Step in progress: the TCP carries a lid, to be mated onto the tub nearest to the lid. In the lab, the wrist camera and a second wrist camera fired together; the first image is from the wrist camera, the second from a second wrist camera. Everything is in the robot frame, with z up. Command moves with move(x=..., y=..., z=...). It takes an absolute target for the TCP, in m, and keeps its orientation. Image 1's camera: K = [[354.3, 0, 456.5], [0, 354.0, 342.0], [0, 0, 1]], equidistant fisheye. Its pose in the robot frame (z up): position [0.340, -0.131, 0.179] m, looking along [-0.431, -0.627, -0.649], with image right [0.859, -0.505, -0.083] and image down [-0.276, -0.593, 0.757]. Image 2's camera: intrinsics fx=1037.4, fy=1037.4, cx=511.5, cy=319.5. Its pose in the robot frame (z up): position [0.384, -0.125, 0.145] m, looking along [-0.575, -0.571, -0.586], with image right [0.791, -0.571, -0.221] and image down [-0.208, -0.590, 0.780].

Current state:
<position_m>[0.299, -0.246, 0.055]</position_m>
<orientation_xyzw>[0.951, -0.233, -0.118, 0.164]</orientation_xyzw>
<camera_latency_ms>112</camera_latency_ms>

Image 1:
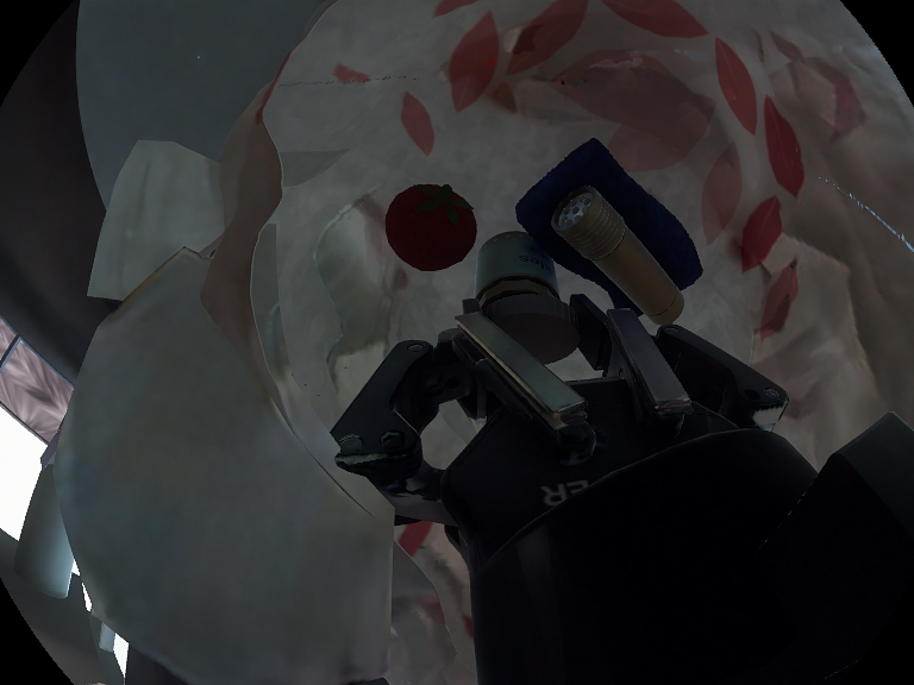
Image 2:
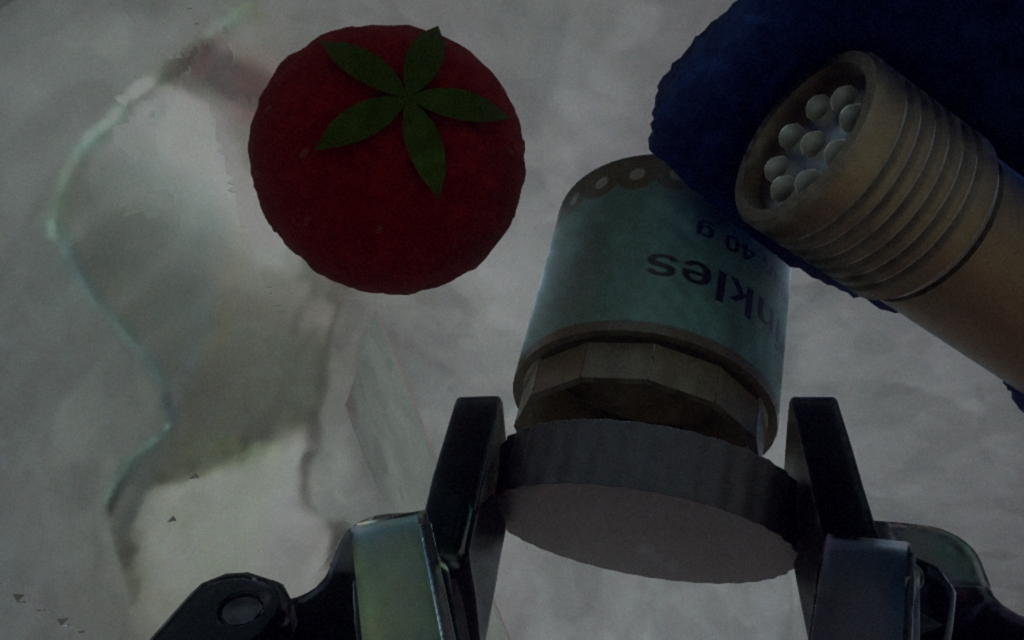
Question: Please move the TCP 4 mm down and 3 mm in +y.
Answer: move(x=0.299, y=-0.243, z=0.051)
